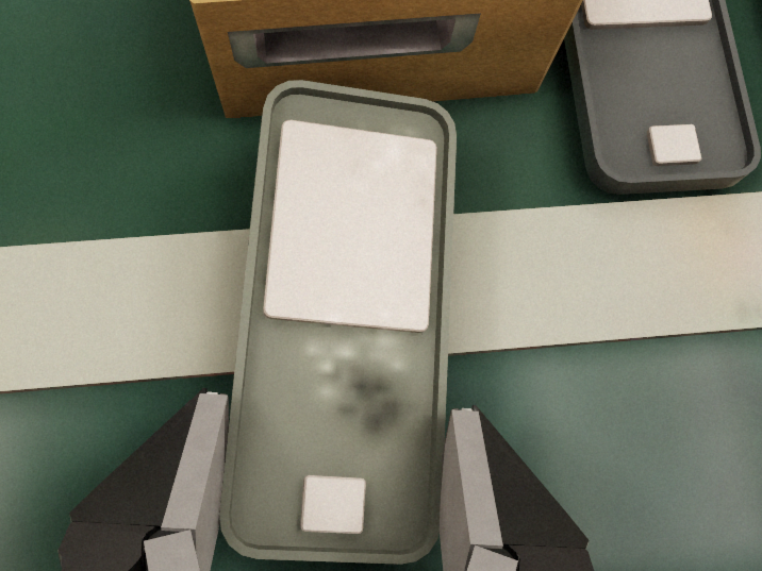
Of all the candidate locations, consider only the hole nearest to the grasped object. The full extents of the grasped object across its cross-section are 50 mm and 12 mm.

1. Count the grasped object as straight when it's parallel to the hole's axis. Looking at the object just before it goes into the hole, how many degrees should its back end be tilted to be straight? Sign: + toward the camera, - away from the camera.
+2°

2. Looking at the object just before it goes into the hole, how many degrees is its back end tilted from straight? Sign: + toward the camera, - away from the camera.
-2°

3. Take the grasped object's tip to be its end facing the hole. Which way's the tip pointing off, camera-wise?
Toward the camera.

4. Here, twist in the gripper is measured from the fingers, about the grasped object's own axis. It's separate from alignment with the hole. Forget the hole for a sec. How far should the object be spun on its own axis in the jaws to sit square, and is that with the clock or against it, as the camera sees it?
7 degrees against the clock

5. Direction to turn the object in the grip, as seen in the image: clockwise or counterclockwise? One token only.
counterclockwise

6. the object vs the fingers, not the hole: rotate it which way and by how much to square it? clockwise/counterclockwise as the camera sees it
counterclockwise, 7°

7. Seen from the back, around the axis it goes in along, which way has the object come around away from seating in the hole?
Clockwise

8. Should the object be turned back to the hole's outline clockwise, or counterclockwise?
counterclockwise

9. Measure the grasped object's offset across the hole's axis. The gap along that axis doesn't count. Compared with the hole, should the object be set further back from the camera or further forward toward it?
Further forward

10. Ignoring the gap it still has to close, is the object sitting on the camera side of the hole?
No

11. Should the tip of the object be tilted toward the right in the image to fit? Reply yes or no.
no

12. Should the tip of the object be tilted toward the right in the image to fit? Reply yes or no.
no

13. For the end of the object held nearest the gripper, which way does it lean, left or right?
left
